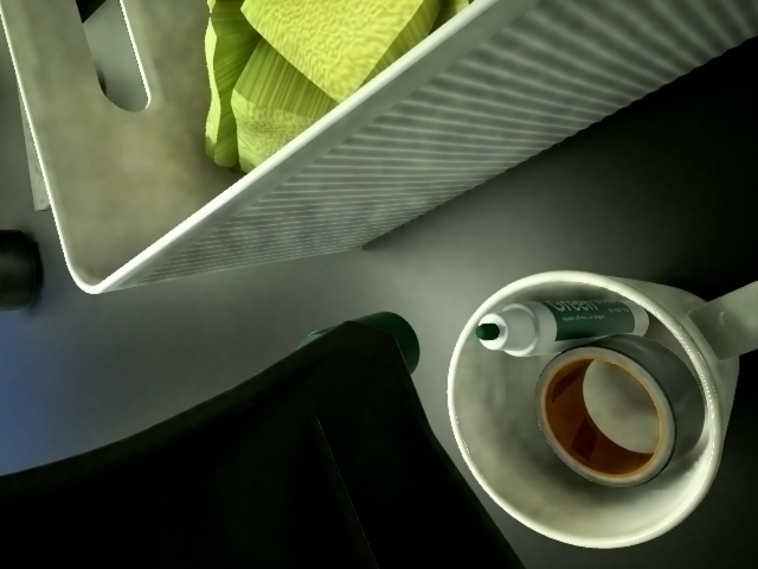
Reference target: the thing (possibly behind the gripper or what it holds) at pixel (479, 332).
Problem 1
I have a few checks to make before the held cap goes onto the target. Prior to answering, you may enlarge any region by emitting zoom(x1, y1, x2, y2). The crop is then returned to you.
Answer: zoom(320, 260, 520, 460)
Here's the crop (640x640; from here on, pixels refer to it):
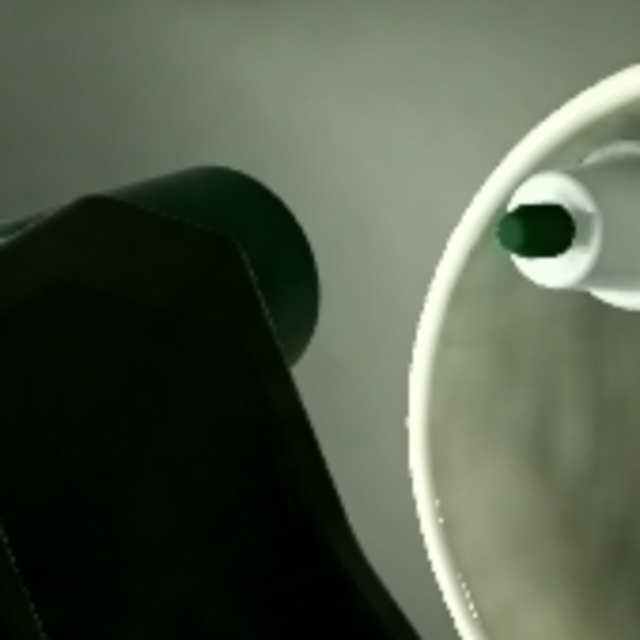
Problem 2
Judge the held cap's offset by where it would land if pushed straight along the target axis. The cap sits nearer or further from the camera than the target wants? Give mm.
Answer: Nearer, 1 mm.
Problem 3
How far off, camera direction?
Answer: 1 mm too close to the camera.
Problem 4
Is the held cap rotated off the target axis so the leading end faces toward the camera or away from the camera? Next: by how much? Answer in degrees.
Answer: Away, 1°
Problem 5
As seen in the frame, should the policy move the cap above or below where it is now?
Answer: Below
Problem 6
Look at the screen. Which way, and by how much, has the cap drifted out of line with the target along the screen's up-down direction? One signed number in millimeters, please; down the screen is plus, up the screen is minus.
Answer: -2 mm
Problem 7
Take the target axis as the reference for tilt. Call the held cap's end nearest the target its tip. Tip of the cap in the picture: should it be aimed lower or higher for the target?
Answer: lower
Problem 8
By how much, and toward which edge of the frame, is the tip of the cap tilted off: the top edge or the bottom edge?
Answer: 7° toward the top edge
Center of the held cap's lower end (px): [227, 274]
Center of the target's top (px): [510, 234]
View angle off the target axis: 30°
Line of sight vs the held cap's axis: 38°
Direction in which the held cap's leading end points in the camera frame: [0.58, -0.19, 0.79]
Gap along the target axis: 43 mm
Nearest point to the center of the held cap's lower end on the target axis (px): [228, 306]
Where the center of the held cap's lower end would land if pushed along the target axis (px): [510, 208]
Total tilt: 7°
